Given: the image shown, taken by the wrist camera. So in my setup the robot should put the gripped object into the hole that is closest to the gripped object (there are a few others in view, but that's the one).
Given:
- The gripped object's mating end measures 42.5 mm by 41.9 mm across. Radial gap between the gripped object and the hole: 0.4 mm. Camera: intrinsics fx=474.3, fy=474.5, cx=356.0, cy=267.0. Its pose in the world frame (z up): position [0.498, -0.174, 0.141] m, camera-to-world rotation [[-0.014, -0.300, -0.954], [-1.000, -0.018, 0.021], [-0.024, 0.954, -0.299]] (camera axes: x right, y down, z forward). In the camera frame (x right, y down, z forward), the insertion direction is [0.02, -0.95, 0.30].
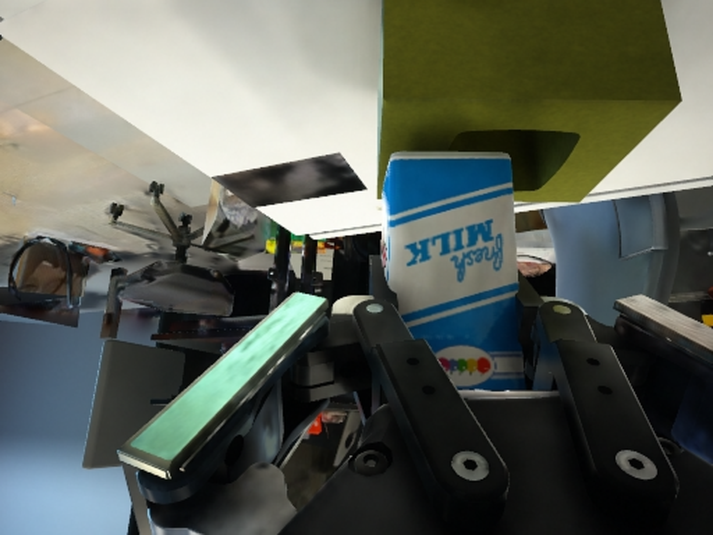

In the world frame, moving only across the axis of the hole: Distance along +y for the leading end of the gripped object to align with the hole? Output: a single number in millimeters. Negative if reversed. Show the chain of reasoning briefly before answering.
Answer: Move right ≈ 21.8 mm, along [0.24, -0.97, 0.00]
Move farther from the camera ≈ 6.7 mm, along [-0.97, -0.24, 0.00]
y: 21.8 × -0.97 + 6.7 × -0.24 = -22.8 mm
Final answer: -22.8

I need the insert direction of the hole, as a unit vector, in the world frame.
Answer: [0.00, 0.00, -1.00]

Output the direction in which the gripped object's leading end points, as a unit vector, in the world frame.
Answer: [0.12, 0.02, -0.99]

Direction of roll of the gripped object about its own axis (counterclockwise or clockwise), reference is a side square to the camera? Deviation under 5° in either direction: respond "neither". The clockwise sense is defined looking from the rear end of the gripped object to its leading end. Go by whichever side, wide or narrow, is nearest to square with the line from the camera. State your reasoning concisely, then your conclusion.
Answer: Across its leading end, its midline runs from (385, 173) to (493, 173)
Square to the camera, that would run from (385, 176) to (495, 169)
So it's rolled about 11° clockwise
Final answer: Clockwise

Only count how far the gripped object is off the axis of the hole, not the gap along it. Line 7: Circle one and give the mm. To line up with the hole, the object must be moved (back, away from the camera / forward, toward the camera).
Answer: Back, away from the camera, 6.7 mm

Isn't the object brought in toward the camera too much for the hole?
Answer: Yes

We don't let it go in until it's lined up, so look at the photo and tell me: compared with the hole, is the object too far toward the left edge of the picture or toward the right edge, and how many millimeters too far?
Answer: Toward the left edge, 21.8 mm

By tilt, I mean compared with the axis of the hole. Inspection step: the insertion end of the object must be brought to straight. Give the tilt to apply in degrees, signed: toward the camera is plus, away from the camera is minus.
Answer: -7°

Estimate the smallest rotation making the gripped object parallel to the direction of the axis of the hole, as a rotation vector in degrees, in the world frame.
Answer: [-1, 7, 0]

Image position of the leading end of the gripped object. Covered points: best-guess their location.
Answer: (439, 173)

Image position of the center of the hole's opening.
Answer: (502, 164)

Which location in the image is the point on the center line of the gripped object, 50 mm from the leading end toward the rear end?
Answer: (444, 314)

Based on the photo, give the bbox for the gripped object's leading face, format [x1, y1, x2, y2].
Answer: [382, 149, 511, 192]

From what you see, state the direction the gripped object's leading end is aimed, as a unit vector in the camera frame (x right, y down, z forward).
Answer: [0.00, -0.98, 0.18]

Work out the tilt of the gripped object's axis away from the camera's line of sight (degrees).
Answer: 69°

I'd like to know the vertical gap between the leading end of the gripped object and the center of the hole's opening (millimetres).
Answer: 4.6 mm

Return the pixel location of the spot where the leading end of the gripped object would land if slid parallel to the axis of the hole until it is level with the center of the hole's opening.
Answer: (439, 161)

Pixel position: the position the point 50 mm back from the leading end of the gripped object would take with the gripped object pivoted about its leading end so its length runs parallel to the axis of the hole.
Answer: (444, 312)
